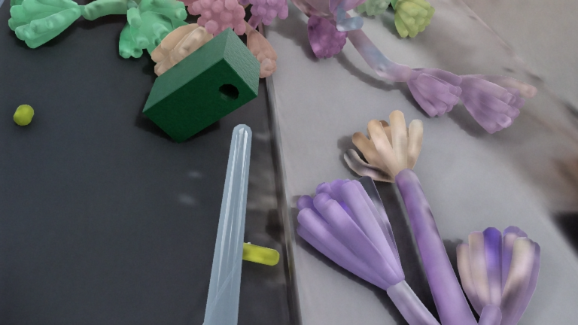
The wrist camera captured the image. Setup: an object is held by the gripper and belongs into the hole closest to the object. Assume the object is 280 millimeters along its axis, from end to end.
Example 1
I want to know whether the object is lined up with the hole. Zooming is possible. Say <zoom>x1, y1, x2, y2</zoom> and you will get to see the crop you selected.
<zoom>180, 50, 330, 200</zoom>
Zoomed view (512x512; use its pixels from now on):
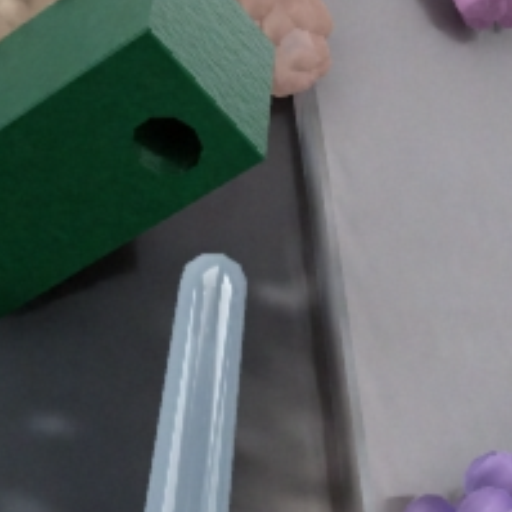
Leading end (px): (214, 271)
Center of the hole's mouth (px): (166, 146)
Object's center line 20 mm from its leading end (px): (202, 376)
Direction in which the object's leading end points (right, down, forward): [-0.03, -0.56, 0.83]
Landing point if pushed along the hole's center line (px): (227, 166)
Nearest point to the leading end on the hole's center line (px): (148, 250)
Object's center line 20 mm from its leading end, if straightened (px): (199, 401)
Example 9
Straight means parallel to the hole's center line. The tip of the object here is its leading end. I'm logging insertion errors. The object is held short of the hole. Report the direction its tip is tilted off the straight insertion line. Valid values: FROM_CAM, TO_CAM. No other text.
FROM_CAM
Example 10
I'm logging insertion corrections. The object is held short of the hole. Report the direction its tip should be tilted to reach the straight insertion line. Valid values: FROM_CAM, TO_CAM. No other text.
TO_CAM
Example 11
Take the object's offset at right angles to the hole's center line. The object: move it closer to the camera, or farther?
Closer
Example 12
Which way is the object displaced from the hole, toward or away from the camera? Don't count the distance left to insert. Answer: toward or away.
away
